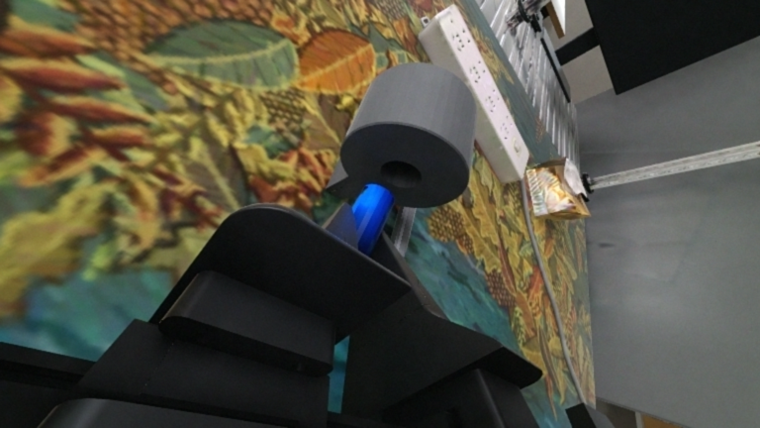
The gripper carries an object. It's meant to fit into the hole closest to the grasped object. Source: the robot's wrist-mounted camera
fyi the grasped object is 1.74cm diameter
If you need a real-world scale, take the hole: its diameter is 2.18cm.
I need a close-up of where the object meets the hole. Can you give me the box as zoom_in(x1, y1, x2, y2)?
zoom_in(300, 130, 430, 260)
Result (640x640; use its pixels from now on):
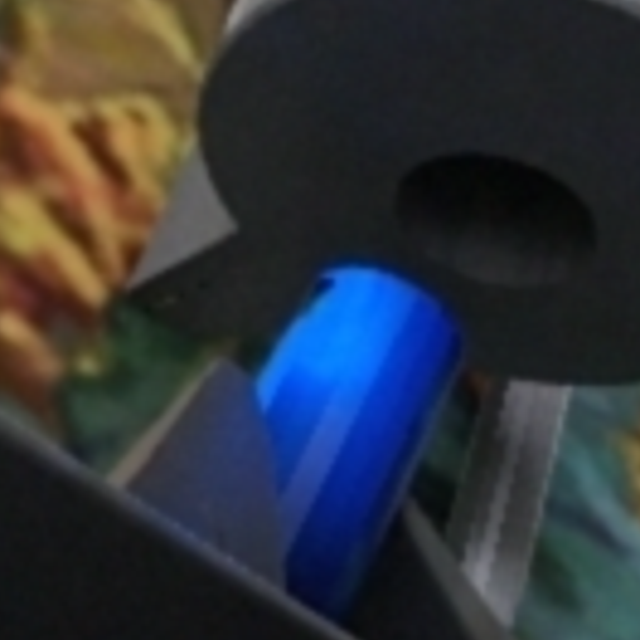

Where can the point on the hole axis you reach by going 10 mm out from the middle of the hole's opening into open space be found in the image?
(471, 303)

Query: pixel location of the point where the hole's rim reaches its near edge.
(517, 160)

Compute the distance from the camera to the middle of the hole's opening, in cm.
11.9 cm

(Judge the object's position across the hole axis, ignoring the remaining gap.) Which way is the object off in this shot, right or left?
It's off to the left.

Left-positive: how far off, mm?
7 mm

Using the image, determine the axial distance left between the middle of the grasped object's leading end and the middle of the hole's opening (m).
0.013 m

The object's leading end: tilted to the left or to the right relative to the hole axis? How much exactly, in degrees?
right, 8°

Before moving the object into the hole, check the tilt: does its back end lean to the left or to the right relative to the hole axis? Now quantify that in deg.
left, 8°

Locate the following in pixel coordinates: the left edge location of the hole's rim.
(394, 193)

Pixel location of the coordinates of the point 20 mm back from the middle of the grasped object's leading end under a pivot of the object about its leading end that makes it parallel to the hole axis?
(332, 496)

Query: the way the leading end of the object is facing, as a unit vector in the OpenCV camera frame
[0.40, -0.82, 0.41]

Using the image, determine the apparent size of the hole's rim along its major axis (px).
208 px

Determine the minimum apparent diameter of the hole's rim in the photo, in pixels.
124 px

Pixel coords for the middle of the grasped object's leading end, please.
(389, 320)

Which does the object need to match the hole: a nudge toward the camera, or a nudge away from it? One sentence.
It needs a nudge toward the camera.

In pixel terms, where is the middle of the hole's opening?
(494, 225)

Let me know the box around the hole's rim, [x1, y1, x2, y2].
[394, 153, 597, 286]

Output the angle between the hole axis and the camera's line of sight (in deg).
54°

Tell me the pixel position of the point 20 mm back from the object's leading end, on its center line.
(305, 486)
